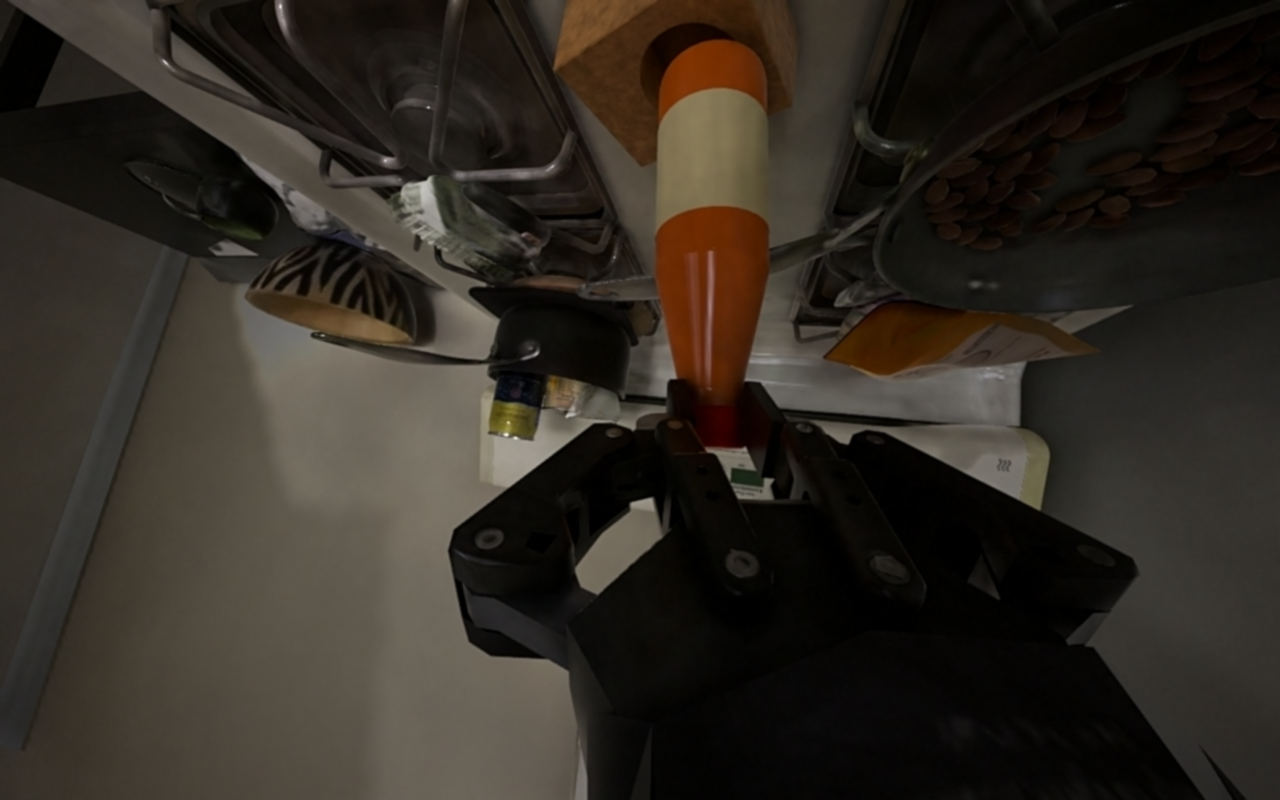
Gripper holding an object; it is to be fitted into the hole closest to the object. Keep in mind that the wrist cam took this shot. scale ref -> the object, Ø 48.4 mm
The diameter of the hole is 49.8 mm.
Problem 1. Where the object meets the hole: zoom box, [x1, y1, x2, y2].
[420, 0, 950, 530]
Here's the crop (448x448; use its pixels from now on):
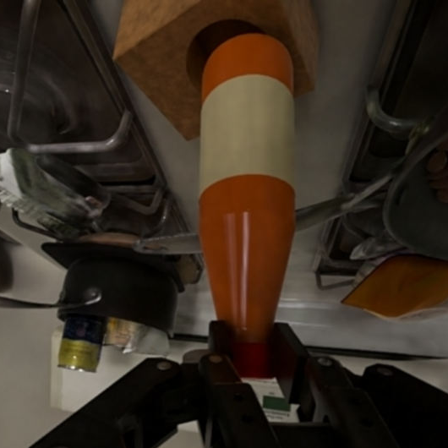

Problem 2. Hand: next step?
Tilt the object's back end 6° to the left, pivoting on its leading end. Move the object 9.1 mm to the left and 1.1 mm further from the camera. Then push it straight in.
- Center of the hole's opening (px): (230, 67)
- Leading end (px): (246, 73)
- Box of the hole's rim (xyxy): [185, 19, 277, 104]
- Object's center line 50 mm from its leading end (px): (246, 157)
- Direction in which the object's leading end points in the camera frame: [0.03, -0.99, 0.14]
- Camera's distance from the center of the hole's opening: 24.5 cm
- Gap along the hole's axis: 4.0 mm
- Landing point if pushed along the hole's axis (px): (247, 67)
